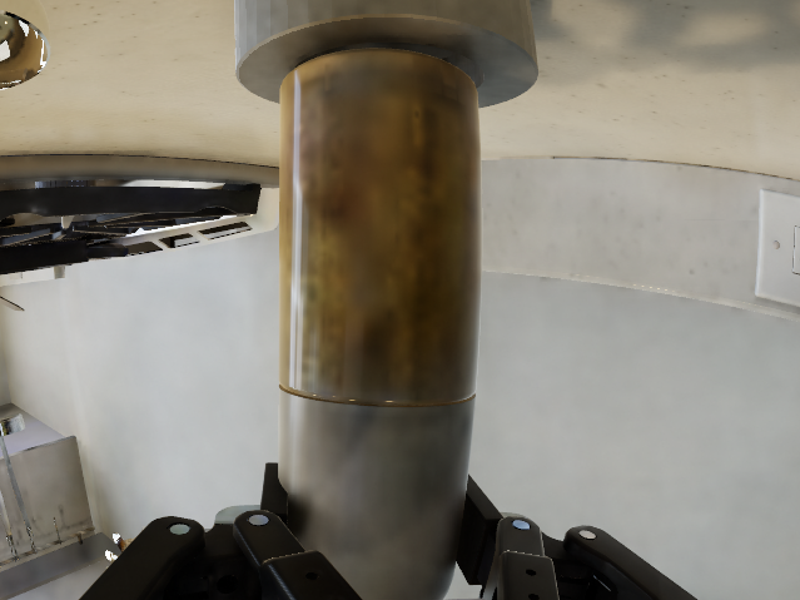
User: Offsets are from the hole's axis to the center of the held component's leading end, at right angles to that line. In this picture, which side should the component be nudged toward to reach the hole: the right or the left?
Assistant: It should be nudged toward the right.
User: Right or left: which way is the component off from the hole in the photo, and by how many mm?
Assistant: Left, 3 mm
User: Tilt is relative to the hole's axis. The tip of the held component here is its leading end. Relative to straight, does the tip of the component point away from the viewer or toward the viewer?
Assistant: away
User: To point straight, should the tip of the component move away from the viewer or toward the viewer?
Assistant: toward
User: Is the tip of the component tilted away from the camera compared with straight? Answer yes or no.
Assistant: yes
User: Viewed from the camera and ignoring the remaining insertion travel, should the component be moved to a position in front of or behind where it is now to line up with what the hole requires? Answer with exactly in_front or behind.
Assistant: behind
